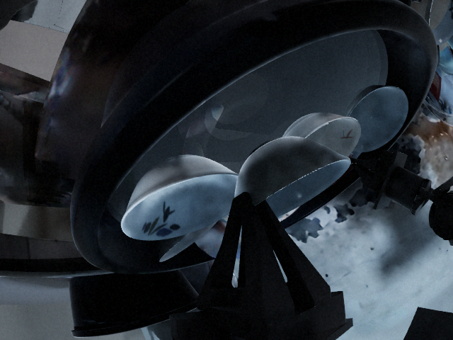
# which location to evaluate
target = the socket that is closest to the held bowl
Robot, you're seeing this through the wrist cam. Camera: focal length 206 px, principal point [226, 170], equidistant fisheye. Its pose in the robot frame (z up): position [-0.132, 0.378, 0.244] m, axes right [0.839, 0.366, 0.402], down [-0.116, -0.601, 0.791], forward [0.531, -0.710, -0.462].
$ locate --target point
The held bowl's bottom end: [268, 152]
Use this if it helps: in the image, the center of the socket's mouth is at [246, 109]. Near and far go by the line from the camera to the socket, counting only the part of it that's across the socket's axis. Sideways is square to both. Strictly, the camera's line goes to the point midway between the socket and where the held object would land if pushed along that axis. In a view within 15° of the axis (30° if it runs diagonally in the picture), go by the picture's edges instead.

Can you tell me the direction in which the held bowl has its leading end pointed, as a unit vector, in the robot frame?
[0.00, 0.05, -1.00]
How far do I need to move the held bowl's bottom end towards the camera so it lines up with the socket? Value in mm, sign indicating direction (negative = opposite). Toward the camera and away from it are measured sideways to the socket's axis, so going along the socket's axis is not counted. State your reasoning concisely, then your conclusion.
Leading end at [268, 152], socket at [246, 109]
Gap along the axis ≈ 47.2 mm
Pushed straight in, it lands at [244, 117]
Its miss has a component of 5.1 px farther from the camera
Scale that way ≈ 0.62 px/mm
Offset = 5.1 / 0.62 = 8.2 mm
Answer: 8.2
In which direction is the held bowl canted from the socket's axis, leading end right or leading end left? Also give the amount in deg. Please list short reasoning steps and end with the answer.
Leading end at [268, 152]
30 mm back along its center line: [284, 181]
If it were straight, that would be at [285, 180]
The difference has a component of 1.4 px left
At about 1.19 px/mm, that's 1.4 / 1.19 = 1.2 mm
Its back end leans asin(1.2 / 30) = 2° that way, so its leading end points right
Answer: Right, 2°
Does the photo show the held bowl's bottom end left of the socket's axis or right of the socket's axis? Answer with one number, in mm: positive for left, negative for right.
6.3
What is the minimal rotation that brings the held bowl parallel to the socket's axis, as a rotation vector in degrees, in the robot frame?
[-3, 0, 0]
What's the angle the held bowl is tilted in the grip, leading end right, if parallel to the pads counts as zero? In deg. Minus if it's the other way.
-15
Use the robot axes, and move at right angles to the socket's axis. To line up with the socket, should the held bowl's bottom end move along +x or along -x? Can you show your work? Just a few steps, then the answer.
Move right ≈ 6.3 mm, along [0.62, 0.79, 0.00]
Move farther from the camera ≈ -8.2 mm, along [0.79, -0.62, 0.00]
x: 6.3 × 0.62 + -8.2 × 0.79 = -2.6 mm
Answer: -x
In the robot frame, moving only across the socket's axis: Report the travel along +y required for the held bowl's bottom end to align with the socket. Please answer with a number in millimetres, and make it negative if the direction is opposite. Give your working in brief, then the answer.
Move right ≈ 6.3 mm, along [0.62, 0.79, 0.00]
Move farther from the camera ≈ -8.2 mm, along [0.79, -0.62, 0.00]
y: 6.3 × 0.79 + -8.2 × -0.62 = 10.1 mm
Answer: 10.1
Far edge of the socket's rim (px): [260, 129]
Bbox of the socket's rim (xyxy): [204, 72, 283, 140]
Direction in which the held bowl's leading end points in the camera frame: [-0.38, -0.82, 0.43]
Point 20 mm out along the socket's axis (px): [256, 123]
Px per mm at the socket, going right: 1.0
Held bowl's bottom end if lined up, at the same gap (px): [271, 145]
